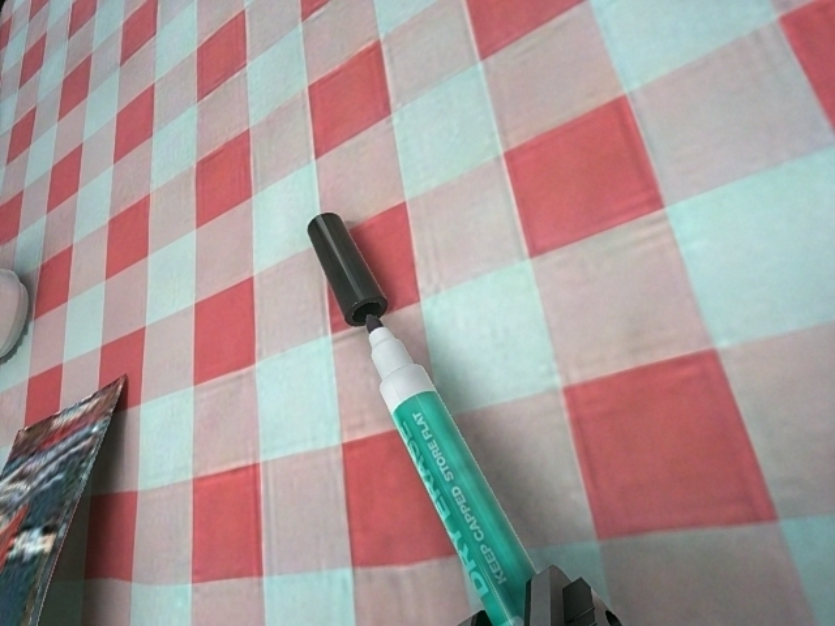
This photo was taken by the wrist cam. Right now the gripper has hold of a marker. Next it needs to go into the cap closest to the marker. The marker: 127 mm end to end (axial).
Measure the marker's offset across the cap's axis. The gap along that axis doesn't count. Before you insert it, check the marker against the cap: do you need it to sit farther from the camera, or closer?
Farther

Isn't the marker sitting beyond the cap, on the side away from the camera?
No

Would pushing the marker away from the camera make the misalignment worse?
No

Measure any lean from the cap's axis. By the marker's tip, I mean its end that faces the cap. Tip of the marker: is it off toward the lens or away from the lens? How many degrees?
Away from the lens, 4°
